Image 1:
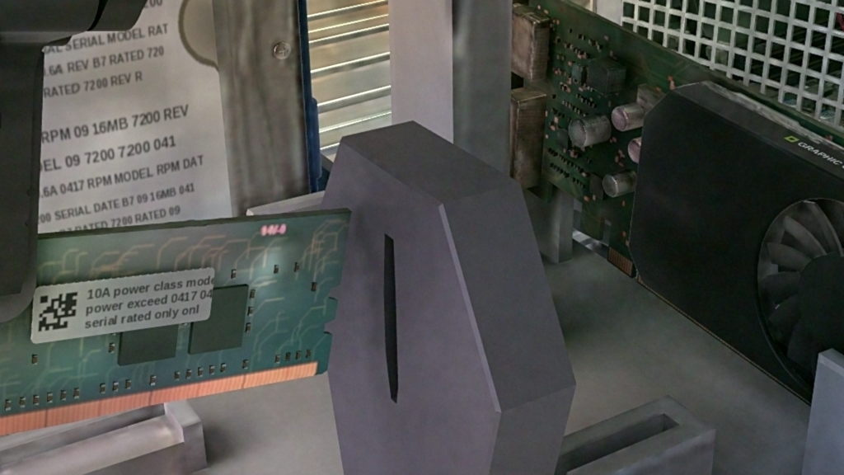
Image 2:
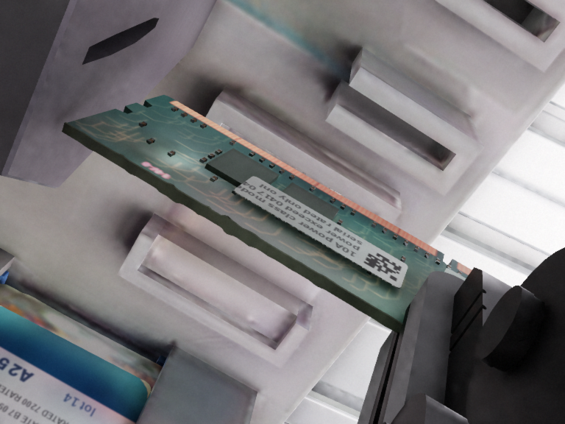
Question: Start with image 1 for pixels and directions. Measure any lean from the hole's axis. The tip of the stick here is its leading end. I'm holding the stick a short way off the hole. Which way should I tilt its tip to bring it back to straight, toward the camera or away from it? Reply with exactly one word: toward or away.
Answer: toward

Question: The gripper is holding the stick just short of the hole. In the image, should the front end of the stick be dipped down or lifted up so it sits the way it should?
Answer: up

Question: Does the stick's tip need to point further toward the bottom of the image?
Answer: No

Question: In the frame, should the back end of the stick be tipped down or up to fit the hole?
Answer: down

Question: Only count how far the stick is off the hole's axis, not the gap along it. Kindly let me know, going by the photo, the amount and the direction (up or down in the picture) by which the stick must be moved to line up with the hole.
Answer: Down, 7.3 mm

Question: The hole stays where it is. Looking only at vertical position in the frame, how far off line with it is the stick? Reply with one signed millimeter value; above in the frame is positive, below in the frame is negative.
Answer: +7.3 mm

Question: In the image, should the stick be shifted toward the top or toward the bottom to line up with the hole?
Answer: Toward the bottom

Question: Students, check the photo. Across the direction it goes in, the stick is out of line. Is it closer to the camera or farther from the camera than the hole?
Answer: Farther

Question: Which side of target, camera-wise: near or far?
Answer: Far.
